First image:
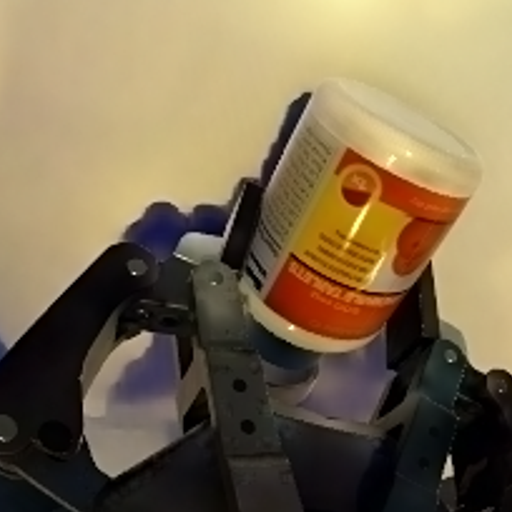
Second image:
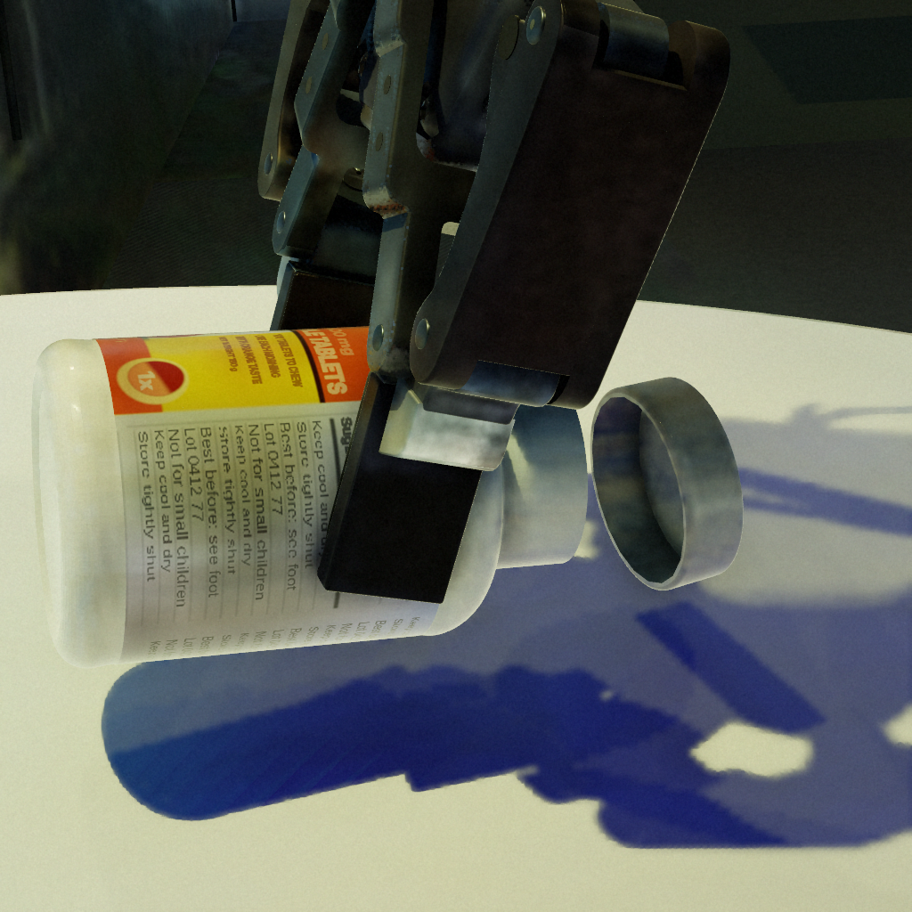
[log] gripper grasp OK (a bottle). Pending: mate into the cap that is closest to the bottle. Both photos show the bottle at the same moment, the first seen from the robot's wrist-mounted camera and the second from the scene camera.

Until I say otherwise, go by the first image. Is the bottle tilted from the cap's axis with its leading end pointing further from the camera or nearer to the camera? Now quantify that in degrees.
further, 6 degrees

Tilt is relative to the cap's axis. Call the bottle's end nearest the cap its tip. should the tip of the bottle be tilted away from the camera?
no

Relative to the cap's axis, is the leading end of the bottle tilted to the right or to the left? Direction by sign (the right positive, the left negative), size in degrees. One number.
-8

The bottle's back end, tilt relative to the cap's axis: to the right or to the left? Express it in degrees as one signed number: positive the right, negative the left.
8

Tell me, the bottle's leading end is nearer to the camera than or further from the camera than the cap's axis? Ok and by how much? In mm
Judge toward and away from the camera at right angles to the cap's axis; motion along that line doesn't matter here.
nearer, 10 mm
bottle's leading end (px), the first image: (281, 333)
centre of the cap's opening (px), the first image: (273, 354)
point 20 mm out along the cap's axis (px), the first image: (288, 317)
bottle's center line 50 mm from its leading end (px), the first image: (343, 231)
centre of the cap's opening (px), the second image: (636, 490)
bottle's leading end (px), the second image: (553, 469)
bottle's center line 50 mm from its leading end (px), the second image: (289, 488)
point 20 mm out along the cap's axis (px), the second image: (542, 514)
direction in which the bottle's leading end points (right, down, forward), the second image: [0.95, -0.06, 0.29]
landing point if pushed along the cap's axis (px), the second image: (639, 448)
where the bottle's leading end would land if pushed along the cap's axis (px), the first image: (267, 367)
